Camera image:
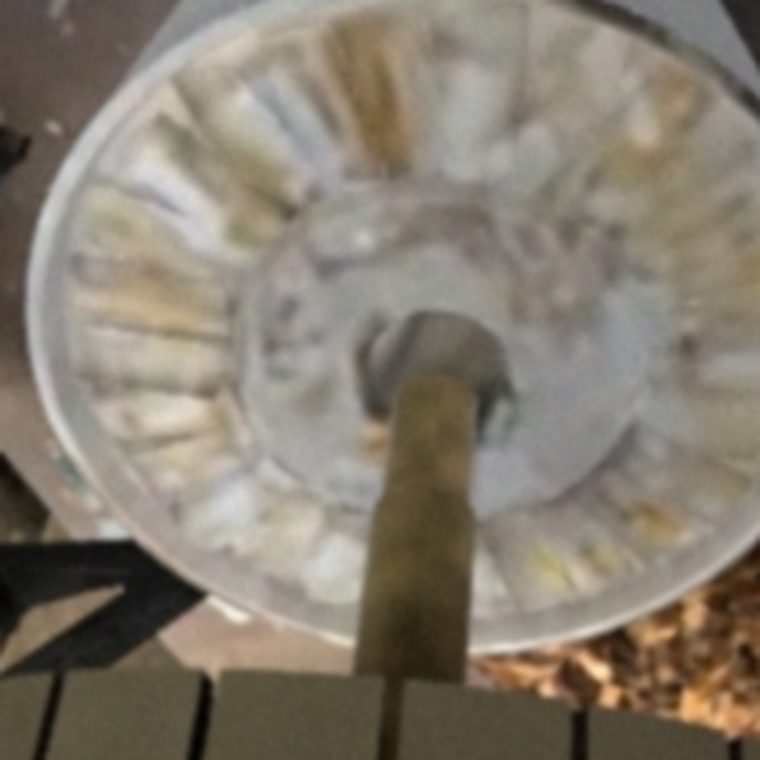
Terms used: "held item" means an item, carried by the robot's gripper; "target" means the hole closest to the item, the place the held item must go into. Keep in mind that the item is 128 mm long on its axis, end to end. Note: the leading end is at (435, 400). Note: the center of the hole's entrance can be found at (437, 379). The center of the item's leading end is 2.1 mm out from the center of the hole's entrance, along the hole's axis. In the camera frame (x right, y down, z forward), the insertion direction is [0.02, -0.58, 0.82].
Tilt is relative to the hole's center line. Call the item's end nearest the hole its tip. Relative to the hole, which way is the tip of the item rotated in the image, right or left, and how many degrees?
Right, 2 degrees

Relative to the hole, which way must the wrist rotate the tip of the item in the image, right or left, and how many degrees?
Left, 2 degrees

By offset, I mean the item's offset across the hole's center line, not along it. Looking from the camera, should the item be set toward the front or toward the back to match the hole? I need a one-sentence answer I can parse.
It should be set toward the front.

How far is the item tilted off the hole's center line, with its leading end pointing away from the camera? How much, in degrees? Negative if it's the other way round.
-13

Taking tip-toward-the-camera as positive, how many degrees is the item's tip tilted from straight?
13 degrees
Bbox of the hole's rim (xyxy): [358, 312, 517, 440]
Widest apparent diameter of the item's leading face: 84 px
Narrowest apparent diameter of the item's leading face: 53 px
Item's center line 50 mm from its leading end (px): (407, 691)
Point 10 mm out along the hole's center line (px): (435, 419)
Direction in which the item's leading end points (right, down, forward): [0.06, -0.74, 0.67]
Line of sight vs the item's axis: 51°
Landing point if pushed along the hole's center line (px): (435, 392)
